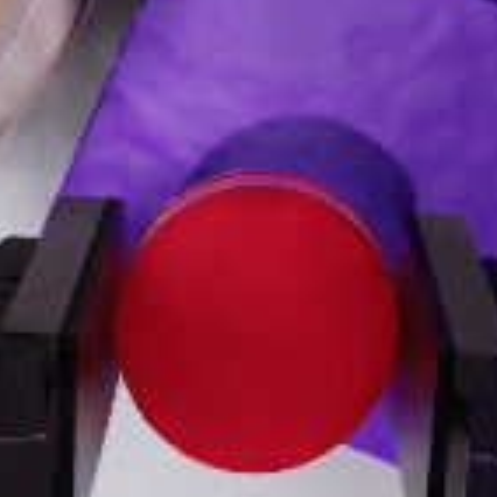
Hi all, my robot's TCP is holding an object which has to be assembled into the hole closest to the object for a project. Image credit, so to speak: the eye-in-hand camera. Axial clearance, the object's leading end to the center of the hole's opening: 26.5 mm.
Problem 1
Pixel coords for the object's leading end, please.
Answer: (256, 305)

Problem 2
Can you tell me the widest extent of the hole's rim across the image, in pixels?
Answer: 252 px

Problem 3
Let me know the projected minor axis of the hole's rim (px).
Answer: 237 px

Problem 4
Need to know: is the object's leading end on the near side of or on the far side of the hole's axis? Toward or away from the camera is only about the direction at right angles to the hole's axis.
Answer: Near side

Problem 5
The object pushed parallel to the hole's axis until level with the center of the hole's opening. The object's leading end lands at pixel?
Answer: (259, 218)

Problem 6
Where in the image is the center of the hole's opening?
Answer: (296, 237)

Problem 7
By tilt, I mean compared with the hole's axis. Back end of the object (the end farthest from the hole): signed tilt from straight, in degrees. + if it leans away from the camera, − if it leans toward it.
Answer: -13.9°

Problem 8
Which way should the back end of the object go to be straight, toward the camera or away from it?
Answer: Away from the camera, by 13.9°.

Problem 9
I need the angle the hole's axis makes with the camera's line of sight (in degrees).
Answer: 21.9 degrees

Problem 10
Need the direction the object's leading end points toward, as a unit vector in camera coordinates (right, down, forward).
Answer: [0.02, -0.01, 1.00]

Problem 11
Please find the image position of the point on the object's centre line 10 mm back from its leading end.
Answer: (255, 323)

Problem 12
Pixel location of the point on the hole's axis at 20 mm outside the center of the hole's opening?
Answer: (298, 302)
